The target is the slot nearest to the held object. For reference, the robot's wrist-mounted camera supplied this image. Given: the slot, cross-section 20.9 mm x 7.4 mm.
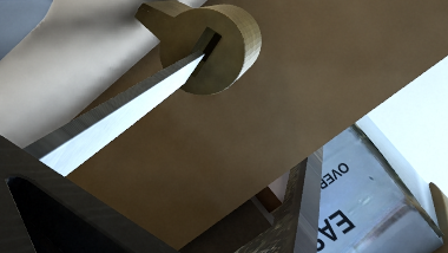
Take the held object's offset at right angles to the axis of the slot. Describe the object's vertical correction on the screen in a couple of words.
Move it up
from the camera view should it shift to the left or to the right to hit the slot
to the right
